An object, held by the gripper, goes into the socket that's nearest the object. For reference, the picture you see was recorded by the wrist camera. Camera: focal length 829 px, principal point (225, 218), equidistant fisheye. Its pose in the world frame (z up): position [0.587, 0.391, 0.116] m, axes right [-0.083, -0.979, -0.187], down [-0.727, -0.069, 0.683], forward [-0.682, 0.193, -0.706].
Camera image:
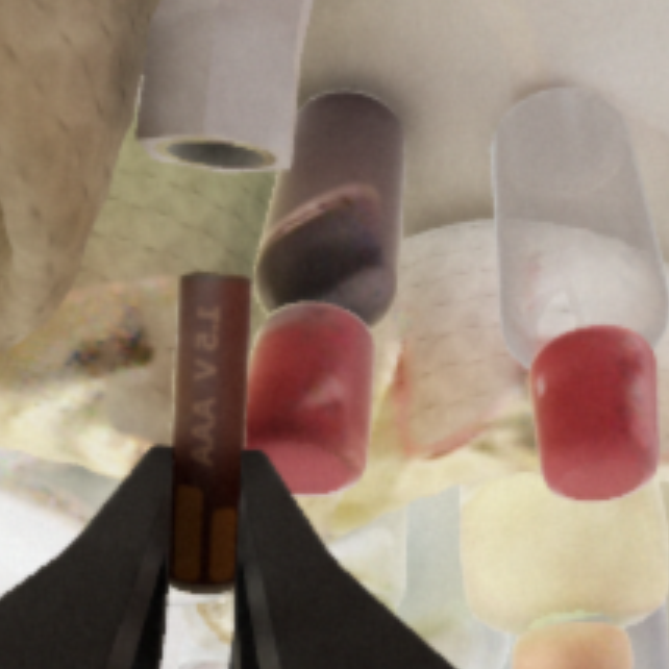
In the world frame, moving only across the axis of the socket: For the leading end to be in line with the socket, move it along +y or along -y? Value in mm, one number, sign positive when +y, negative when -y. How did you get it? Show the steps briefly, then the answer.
Move right ≈ -1.7 mm, along [-0.17, -0.98, -0.12]
Move to the far side ≈ 6.7 mm, along [-0.78, 0.21, -0.59]
y: -1.7 × -0.98 + 6.7 × 0.21 = 3.1 mm
Answer: 3.1
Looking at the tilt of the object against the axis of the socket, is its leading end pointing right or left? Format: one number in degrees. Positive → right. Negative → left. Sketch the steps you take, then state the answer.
Leading end at (215, 275)
30 mm back along its center line: (205, 492)
If it were straight, that would be at (193, 492)
The difference has a component of 12.5 px right
At about 7.32 px/mm, that's 12.5 / 7.32 = 1.7 mm
Its back end leans asin(1.7 / 30) = 3° that way, so its leading end points left
Answer: -3
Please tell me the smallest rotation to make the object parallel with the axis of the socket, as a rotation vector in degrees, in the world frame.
[-2, 2, -2]
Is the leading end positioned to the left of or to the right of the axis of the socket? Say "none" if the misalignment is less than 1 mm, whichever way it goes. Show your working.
Leading end at (215, 275), socket at (215, 154)
Gap along the axis ≈ 18.4 mm
Pushed straight in, it lands at (228, 145)
Its miss has a component of 11.8 px right
Scale that way ≈ 6.93 px/mm
Offset = 11.8 / 6.93 = 1.7 mm
Answer: right
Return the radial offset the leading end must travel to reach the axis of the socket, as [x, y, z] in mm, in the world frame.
[-4.9, 3.1, -3.7]
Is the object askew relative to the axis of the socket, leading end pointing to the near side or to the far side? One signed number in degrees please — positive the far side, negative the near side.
-1
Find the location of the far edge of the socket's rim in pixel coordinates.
(215, 165)
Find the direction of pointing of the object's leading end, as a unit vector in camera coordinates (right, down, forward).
[0.04, -0.99, 0.13]
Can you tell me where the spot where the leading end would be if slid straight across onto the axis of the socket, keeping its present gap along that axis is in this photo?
(202, 278)
